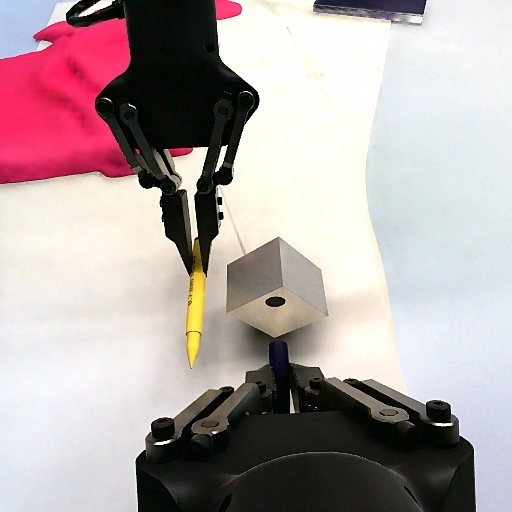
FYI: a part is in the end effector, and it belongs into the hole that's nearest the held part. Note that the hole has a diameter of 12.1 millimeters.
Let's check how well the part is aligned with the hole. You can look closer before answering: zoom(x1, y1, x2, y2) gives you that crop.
zoom(200, 280, 360, 440)
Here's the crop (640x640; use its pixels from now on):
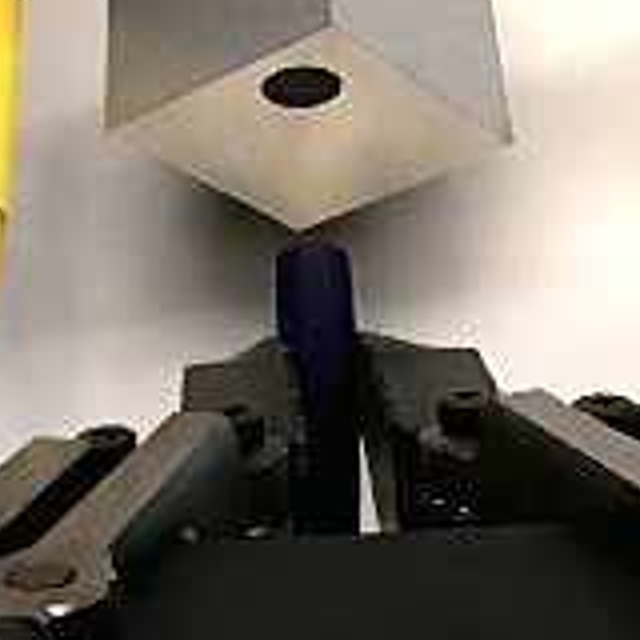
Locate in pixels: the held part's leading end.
[311, 255]
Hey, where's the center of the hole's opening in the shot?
[301, 87]
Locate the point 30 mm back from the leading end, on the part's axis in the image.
[325, 479]
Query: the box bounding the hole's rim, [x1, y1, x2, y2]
[261, 66, 342, 108]
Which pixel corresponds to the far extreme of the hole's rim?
[303, 108]
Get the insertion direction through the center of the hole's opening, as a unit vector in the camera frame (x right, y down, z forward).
[-0.03, -0.79, 0.61]
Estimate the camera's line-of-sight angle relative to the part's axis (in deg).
73°
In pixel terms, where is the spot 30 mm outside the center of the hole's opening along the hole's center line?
[314, 275]
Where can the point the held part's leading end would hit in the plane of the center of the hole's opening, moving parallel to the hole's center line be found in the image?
[300, 98]
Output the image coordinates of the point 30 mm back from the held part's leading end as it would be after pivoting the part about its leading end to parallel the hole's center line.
[325, 470]
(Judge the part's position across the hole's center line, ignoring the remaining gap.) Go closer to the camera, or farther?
Closer.
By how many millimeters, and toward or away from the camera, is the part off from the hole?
3 mm away from the camera.
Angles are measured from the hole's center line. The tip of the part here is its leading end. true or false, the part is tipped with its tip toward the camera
true
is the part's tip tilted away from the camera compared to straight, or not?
no
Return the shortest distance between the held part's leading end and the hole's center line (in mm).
3 mm
